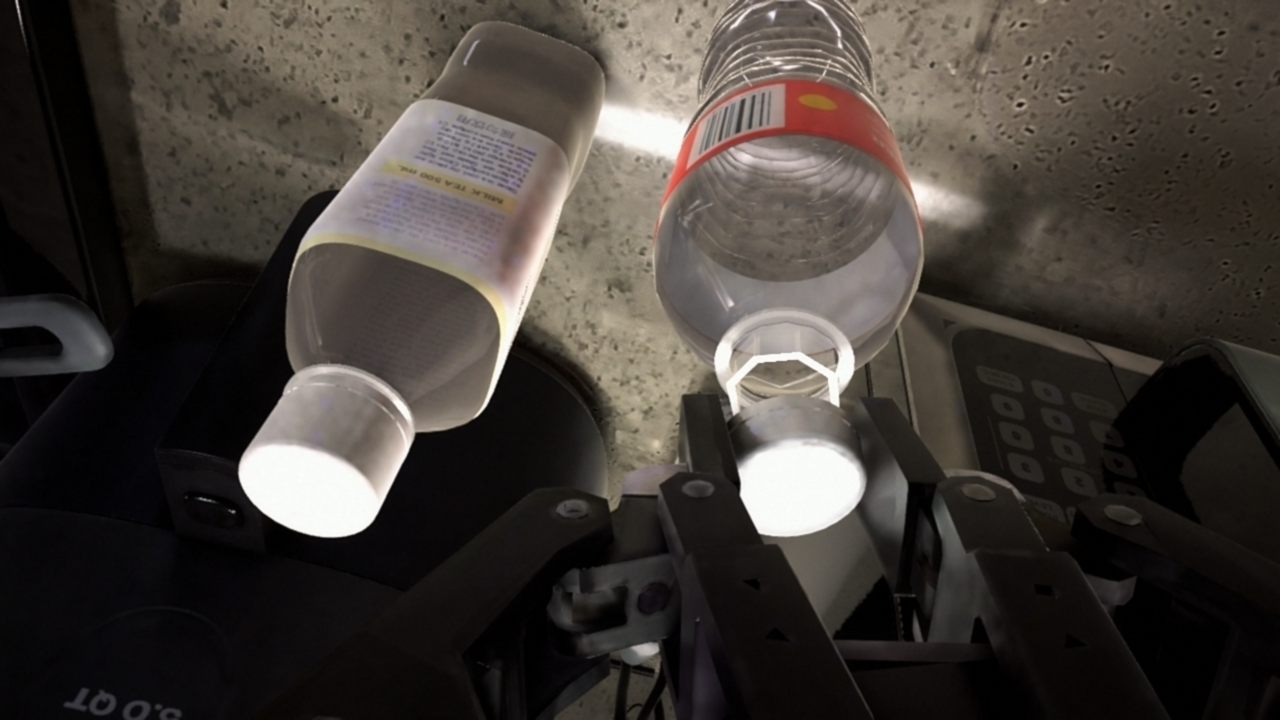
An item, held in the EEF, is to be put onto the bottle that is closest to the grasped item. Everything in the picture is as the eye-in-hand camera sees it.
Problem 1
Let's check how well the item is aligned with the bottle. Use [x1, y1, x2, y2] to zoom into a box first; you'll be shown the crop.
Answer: [680, 320, 910, 550]
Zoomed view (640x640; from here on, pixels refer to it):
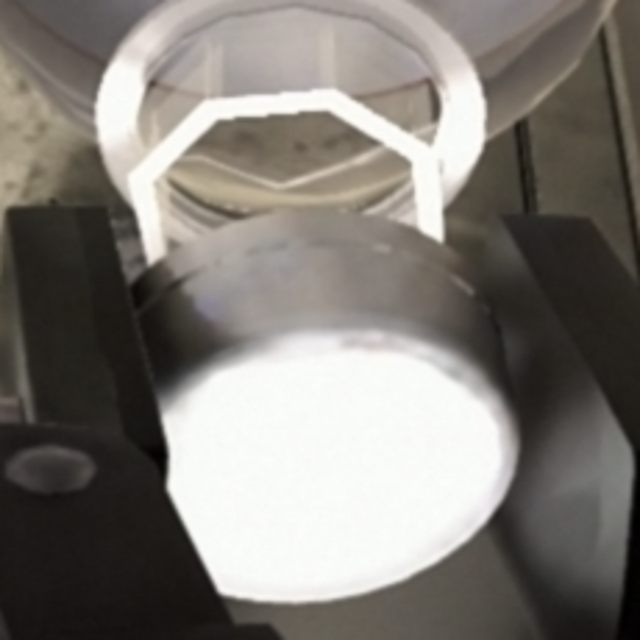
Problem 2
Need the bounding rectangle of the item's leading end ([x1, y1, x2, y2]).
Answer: [92, 206, 495, 490]
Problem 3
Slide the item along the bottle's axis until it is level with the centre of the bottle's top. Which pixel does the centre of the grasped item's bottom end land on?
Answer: (291, 254)
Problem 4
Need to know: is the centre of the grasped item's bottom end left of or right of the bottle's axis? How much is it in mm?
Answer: 0 mm
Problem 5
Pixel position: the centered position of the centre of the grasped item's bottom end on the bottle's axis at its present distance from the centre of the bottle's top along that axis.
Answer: (288, 312)
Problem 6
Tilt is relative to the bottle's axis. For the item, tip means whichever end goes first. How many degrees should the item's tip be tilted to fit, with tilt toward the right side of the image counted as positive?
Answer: 8°
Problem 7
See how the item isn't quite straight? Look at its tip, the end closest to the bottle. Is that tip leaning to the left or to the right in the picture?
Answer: Left
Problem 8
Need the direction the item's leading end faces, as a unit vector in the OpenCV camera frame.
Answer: [-0.01, -0.63, 0.78]
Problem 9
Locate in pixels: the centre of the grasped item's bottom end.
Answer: (292, 355)
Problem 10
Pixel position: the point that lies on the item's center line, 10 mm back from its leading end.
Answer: (313, 461)
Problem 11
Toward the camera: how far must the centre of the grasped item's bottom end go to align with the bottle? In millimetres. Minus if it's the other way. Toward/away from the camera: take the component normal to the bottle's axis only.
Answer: 4
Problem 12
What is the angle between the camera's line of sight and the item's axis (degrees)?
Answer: 46°
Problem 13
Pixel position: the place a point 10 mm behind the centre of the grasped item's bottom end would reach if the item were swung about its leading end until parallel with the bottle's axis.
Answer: (292, 462)
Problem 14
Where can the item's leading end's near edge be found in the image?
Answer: (291, 204)
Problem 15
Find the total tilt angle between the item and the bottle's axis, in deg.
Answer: 8°
